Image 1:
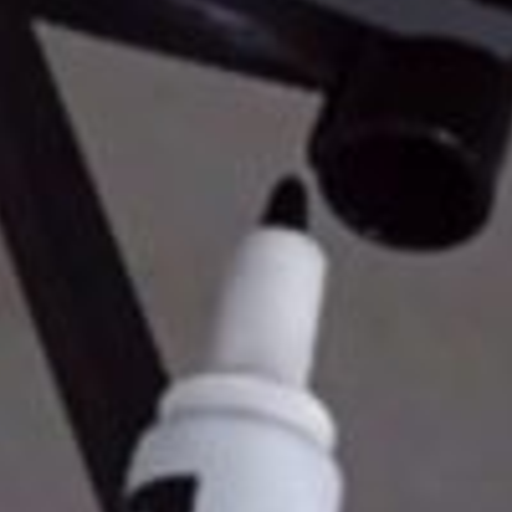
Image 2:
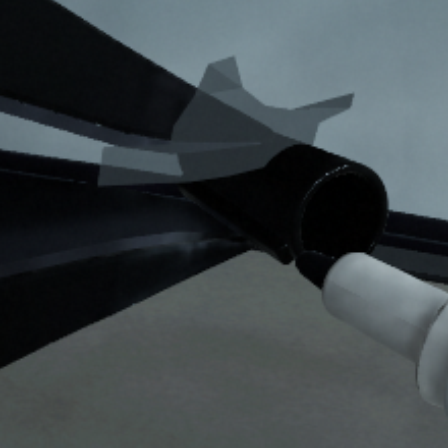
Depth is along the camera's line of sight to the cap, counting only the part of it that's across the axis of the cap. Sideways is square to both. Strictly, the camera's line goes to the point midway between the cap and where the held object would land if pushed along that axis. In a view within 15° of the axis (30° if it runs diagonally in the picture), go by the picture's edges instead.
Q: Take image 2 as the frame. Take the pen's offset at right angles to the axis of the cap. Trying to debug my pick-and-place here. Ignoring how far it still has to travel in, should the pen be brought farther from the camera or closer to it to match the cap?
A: Farther

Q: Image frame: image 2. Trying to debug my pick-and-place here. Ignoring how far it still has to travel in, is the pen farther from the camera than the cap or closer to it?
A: Closer

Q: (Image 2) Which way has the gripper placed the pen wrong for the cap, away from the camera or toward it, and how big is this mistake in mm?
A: Toward the camera, 5.5 mm.

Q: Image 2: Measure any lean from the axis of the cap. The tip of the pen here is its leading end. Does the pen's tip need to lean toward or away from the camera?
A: It needs to lean away from the camera.

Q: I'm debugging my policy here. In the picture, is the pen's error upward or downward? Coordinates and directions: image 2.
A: Downward
